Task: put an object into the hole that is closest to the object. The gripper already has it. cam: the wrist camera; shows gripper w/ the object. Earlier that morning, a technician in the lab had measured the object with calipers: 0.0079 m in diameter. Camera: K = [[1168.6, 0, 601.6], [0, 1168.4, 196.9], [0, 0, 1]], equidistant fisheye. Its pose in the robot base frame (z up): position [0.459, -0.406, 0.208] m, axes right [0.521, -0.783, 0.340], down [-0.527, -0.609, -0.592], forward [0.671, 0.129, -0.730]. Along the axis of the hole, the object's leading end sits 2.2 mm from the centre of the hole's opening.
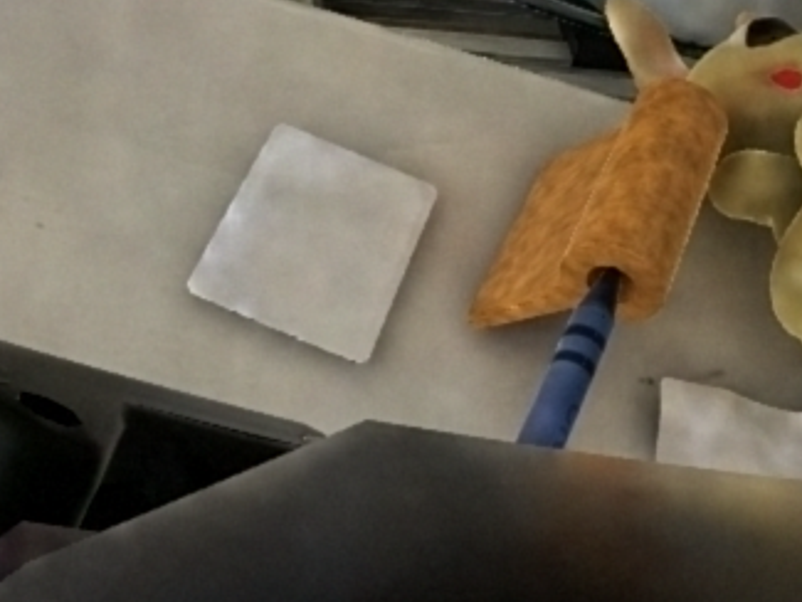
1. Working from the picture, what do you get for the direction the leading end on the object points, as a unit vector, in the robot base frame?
[0.97, 0.25, 0.00]
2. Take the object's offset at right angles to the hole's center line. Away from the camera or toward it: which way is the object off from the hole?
toward
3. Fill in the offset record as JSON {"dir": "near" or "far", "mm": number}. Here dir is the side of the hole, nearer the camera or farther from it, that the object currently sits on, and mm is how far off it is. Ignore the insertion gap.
{"dir": "near", "mm": 6.7}
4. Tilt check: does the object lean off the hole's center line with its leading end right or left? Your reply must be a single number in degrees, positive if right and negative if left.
0
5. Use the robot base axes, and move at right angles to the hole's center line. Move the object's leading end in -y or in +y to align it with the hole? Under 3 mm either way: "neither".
neither
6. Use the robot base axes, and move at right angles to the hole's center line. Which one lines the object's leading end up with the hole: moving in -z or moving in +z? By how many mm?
6.6 mm -z
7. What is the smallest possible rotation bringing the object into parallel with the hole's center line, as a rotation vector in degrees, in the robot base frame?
[0, 0, 0]
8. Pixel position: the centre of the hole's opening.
(611, 284)
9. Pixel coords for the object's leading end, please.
(614, 271)
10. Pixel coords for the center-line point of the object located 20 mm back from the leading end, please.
(580, 351)
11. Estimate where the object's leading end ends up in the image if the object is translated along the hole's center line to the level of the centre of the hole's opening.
(617, 263)
